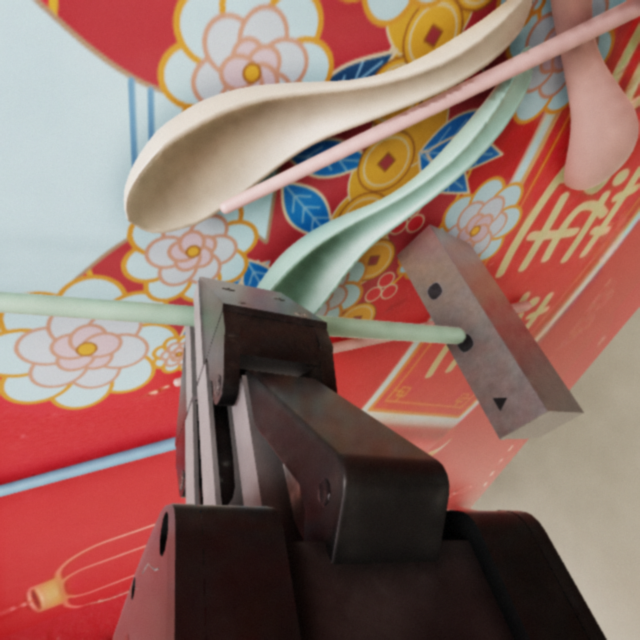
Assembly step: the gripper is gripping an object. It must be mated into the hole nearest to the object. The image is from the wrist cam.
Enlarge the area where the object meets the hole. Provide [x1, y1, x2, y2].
[410, 300, 510, 400]
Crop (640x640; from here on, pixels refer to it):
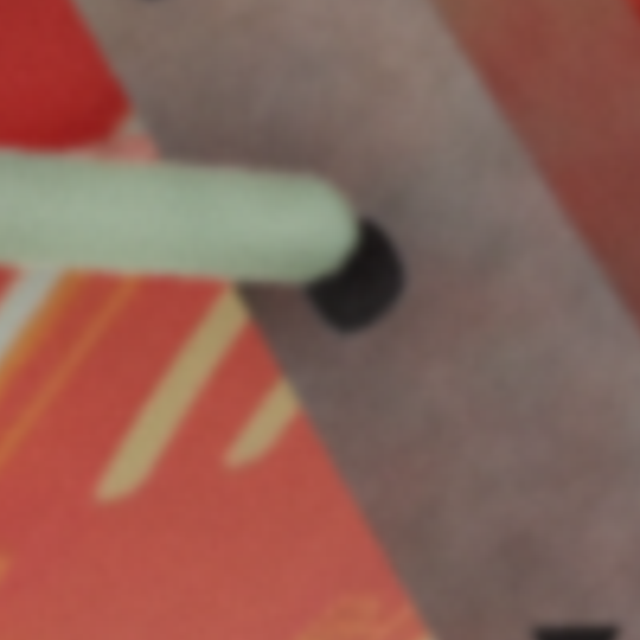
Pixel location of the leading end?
(335, 231)
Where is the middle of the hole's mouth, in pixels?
(352, 275)
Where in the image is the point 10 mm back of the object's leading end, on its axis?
(216, 222)
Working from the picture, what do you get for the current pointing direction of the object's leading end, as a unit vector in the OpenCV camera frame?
[0.86, 0.07, 0.50]
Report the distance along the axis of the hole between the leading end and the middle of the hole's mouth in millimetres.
3 mm
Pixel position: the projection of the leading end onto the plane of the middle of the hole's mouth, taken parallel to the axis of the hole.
(356, 236)
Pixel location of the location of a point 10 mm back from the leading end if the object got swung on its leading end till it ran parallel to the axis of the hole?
(248, 211)
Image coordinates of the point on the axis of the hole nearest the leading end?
(331, 270)
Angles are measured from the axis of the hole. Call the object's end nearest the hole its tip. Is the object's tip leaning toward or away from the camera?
It's leaning toward the camera.
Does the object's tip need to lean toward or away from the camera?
It needs to lean away from the camera.
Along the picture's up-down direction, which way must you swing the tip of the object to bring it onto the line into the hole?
Downward
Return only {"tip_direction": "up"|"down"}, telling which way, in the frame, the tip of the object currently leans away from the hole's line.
{"tip_direction": "up"}
